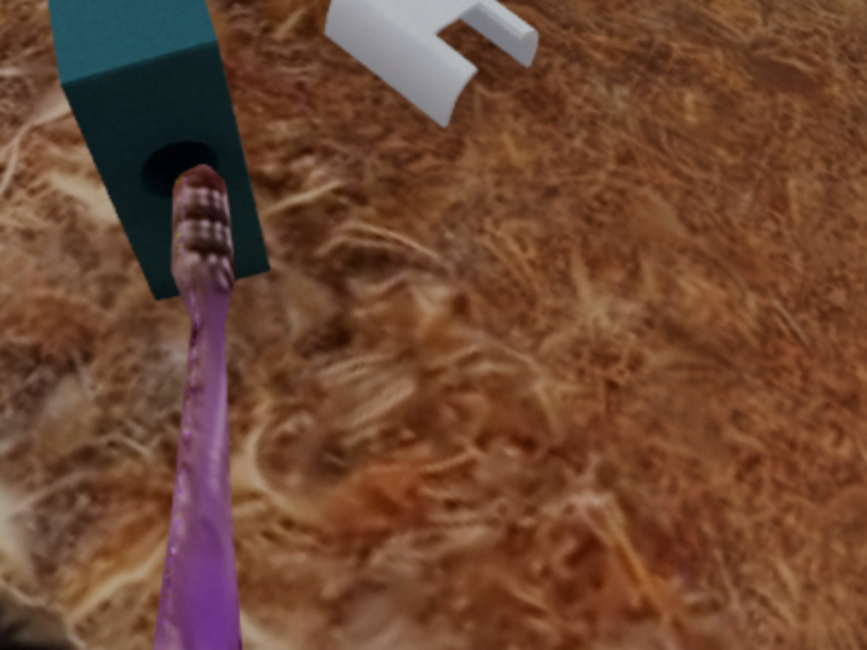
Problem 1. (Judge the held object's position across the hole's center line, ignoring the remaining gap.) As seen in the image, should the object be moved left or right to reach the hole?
Left

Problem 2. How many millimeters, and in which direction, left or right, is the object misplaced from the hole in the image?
4.5 mm, right

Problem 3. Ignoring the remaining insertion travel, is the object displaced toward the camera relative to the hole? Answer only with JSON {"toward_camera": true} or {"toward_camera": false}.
{"toward_camera": true}

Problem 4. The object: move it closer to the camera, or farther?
Farther

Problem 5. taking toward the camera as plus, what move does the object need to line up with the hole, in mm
-1.7 mm

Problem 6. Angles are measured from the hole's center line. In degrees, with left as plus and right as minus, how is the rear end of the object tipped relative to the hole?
+10.9°

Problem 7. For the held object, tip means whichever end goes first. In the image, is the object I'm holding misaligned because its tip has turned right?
Yes

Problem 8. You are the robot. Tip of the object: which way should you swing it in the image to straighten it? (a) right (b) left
b

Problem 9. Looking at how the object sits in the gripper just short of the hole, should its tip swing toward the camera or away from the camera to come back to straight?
Its tip should swing 6.9° toward the camera.
